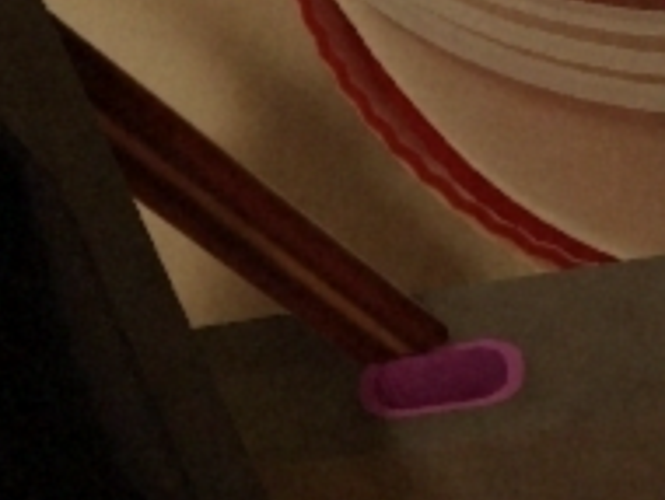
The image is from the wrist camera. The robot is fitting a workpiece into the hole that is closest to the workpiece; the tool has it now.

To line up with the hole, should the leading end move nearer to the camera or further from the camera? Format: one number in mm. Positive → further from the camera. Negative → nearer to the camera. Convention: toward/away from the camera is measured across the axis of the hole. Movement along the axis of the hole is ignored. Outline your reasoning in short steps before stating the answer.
Leading end at (400, 343), hole at (440, 378)
Gap along the axis ≈ 1.2 mm
Pushed straight in, it lands at (406, 354)
Its miss has a component of 36.5 px further from the camera
Scale that way ≈ 14.47 px/mm
Offset = 36.5 / 14.47 = 2.5 mm
=> -2.5
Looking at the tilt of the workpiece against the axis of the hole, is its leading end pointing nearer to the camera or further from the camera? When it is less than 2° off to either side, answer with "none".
Further
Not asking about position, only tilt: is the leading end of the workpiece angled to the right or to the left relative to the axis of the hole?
Right
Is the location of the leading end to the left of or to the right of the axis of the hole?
Left
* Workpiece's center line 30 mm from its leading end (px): (134, 140)
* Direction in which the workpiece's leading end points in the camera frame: [0.58, 0.49, 0.65]
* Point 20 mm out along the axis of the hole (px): (336, 174)
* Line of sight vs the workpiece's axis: 33°
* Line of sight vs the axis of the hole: 36°
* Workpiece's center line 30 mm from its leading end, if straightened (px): (234, 22)
